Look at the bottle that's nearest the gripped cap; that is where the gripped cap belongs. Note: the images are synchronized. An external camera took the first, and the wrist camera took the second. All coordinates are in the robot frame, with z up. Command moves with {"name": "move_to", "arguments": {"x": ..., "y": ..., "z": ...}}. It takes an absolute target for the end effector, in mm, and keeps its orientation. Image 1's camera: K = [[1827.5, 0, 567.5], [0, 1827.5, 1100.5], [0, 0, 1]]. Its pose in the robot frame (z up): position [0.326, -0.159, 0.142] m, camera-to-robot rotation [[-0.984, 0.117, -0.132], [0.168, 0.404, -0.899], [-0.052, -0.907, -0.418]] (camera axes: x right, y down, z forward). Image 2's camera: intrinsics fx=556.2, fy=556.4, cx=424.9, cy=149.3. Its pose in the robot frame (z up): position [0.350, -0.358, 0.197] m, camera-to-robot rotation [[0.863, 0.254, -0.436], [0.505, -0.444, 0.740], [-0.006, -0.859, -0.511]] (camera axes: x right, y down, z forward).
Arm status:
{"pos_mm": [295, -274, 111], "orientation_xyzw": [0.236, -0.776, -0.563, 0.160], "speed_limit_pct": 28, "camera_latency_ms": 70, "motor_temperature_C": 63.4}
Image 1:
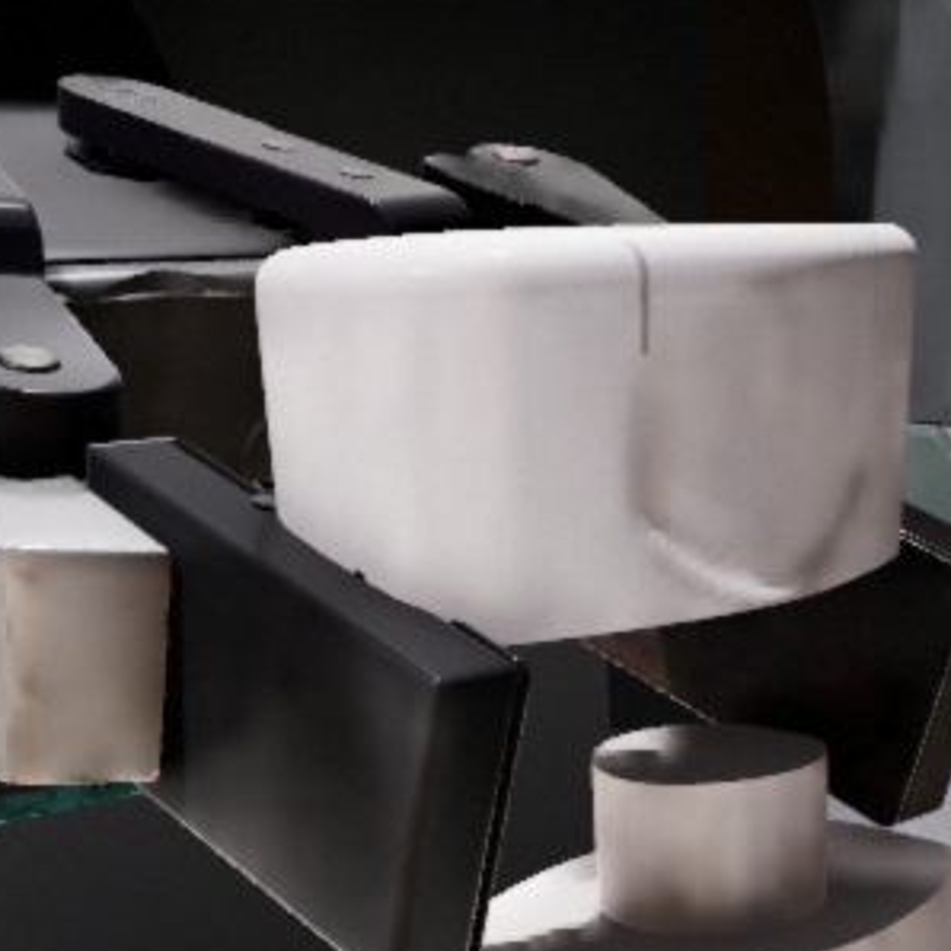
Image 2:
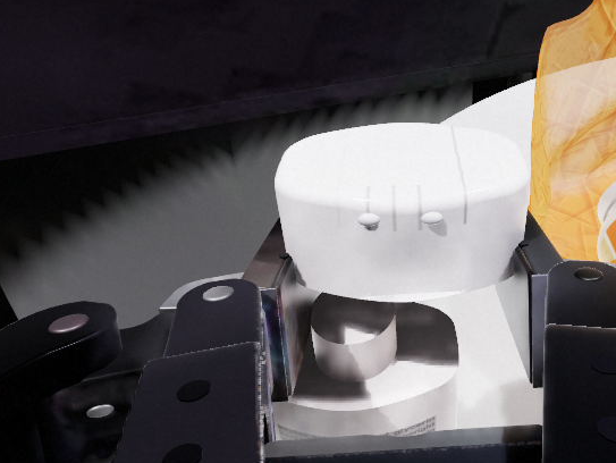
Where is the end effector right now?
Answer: [295, -274, 111]
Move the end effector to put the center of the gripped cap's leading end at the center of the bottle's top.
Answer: {"name": "move_to", "arguments": {"x": 286, "y": -282, "z": 96}}
